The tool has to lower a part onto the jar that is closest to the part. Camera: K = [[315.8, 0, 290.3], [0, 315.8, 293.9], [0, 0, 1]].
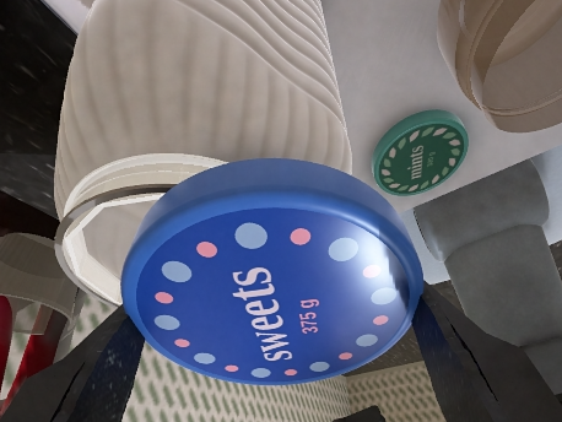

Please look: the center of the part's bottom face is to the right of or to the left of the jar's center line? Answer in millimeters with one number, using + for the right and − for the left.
26.5
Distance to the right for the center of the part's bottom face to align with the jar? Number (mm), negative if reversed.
-26.5
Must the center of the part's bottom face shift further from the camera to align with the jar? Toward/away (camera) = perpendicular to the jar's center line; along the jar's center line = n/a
Yes
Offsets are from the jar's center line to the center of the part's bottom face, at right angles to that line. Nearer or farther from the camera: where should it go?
farther
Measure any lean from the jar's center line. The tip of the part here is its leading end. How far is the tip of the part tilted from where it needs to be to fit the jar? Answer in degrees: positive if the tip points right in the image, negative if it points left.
+3°
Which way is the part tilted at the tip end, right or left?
Right
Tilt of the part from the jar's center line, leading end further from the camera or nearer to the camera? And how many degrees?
Further, 13°
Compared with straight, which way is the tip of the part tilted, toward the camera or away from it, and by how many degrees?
Away from the camera, 13°
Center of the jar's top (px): (197, 279)
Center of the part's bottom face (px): (275, 290)
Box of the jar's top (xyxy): [54, 187, 315, 326]
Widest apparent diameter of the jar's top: 264 px
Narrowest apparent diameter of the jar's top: 137 px
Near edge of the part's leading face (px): (299, 159)
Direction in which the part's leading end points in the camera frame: [-0.04, -0.74, 0.67]
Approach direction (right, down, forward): [-0.06, -0.87, 0.48]
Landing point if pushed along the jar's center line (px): (274, 264)
